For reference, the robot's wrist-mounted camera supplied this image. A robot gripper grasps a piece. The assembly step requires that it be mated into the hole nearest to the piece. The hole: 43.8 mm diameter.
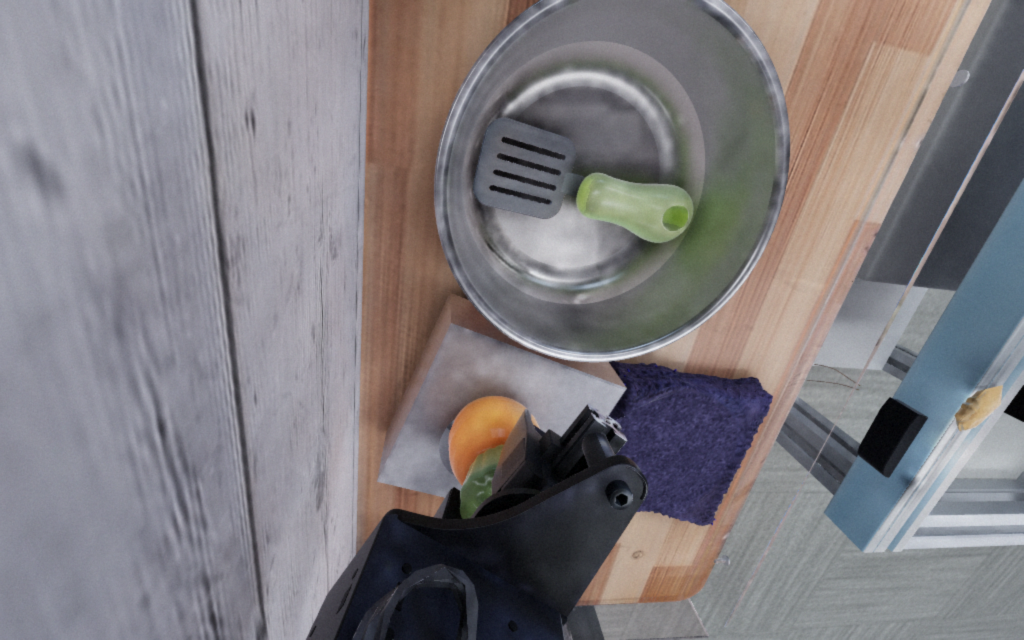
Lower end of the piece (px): [493, 432]
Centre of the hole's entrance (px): [488, 447]
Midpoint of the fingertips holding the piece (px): [500, 468]
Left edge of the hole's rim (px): [439, 455]
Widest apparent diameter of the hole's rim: 97 px
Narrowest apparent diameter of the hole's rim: 76 px
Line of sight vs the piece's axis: 32°
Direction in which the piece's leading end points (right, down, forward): [-0.14, -0.29, 0.95]
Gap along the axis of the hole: 1.9 mm
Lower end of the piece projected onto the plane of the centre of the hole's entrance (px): [492, 429]
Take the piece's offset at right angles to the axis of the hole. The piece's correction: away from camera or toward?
Away from the camera.
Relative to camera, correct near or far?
Far
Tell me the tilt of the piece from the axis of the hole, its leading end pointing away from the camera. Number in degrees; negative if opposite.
8
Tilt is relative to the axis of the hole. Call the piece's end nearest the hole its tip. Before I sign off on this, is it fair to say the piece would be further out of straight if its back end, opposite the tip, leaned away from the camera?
No
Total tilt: 8°
